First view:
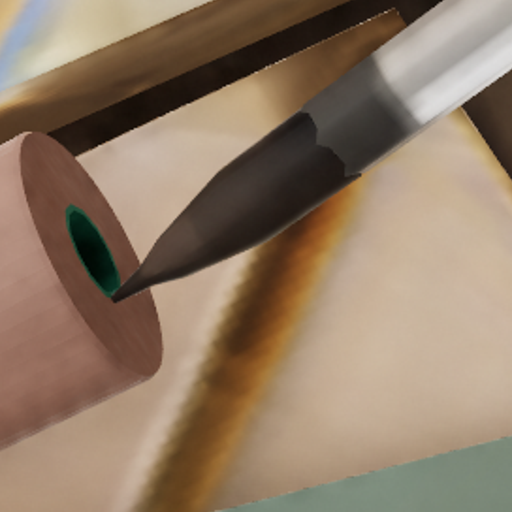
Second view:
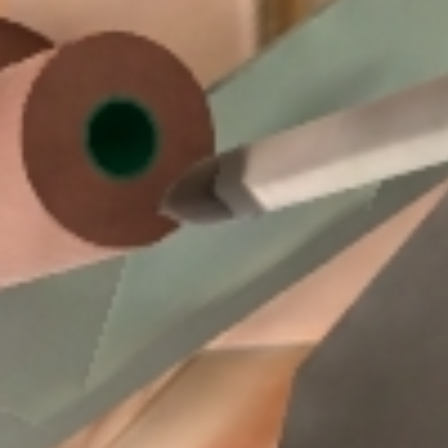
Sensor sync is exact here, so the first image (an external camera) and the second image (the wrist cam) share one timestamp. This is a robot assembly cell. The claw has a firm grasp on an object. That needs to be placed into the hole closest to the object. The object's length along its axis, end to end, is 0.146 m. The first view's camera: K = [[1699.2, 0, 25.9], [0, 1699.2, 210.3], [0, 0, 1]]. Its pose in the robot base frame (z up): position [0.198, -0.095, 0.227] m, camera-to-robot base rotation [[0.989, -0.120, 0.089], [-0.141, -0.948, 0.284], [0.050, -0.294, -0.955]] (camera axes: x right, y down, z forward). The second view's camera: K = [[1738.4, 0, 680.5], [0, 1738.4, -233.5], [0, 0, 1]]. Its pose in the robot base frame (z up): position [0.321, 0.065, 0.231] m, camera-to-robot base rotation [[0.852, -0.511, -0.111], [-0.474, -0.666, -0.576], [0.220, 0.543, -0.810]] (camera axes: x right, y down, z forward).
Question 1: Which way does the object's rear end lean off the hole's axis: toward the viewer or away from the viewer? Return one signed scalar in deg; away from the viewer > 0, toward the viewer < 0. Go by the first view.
-4
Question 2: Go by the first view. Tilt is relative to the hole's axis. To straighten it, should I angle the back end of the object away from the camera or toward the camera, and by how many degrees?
Away from the camera, 4 degrees
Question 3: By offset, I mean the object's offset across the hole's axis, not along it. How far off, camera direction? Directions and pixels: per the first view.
8.0 mm too close to the camera.
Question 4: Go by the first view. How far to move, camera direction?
8.0 mm away from the camera.
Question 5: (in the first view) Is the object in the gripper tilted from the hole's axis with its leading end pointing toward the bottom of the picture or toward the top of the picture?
down
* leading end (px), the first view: [113, 300]
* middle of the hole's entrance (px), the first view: [93, 252]
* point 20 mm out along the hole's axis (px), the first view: [279, 157]
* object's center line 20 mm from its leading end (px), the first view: [288, 172]
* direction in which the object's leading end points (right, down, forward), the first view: [-0.74, 0.57, 0.37]
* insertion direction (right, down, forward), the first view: [-0.84, 0.44, 0.32]
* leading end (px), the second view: [157, 209]
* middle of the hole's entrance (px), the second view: [122, 137]
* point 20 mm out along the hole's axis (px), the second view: [217, 104]
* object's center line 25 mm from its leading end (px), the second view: [248, 180]
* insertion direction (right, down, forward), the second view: [-0.73, 0.32, 0.60]
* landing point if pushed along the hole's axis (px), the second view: [147, 212]
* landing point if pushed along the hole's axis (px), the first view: [93, 309]
